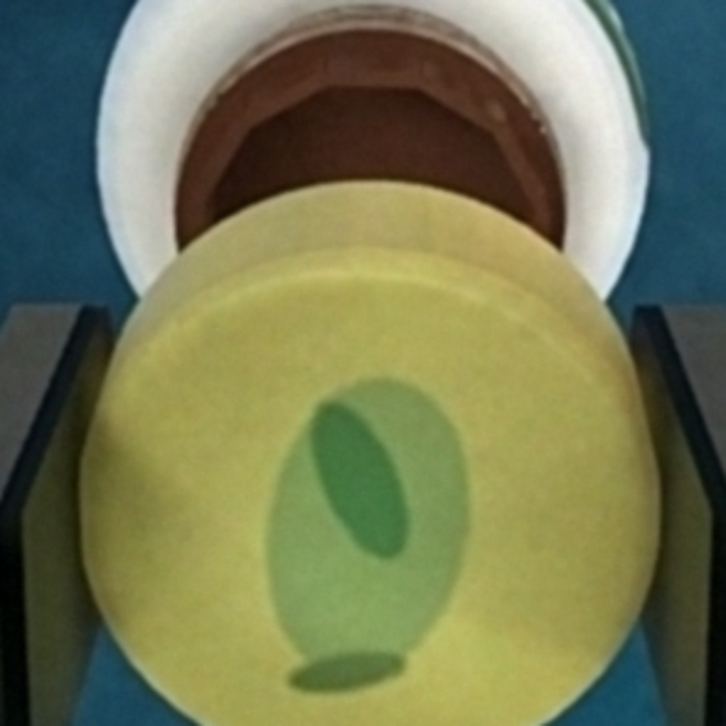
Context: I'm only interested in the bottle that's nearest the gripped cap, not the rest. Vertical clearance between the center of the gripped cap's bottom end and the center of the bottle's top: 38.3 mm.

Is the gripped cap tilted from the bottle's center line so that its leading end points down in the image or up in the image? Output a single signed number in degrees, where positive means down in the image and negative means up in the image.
-10
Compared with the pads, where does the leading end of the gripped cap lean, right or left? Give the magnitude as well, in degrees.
1° right
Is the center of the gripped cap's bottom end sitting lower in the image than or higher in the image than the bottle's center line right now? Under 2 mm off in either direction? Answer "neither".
Lower
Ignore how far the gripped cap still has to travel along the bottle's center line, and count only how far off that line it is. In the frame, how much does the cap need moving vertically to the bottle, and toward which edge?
5 mm, toward the top edge
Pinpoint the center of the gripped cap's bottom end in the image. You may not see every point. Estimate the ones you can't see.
(372, 425)
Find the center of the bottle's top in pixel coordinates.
(368, 249)
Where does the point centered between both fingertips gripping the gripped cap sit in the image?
(370, 457)
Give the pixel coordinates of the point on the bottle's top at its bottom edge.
(368, 428)
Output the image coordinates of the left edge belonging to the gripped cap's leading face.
(105, 423)
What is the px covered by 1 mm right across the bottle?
10.9
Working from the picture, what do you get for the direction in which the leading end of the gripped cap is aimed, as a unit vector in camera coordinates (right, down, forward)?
[0.02, -0.28, 0.96]
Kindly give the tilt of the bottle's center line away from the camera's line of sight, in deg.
13
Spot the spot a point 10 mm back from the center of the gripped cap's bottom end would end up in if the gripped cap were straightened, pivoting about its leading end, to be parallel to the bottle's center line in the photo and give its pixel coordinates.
(371, 470)
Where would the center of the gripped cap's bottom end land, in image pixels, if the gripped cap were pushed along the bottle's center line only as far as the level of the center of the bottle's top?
(375, 297)
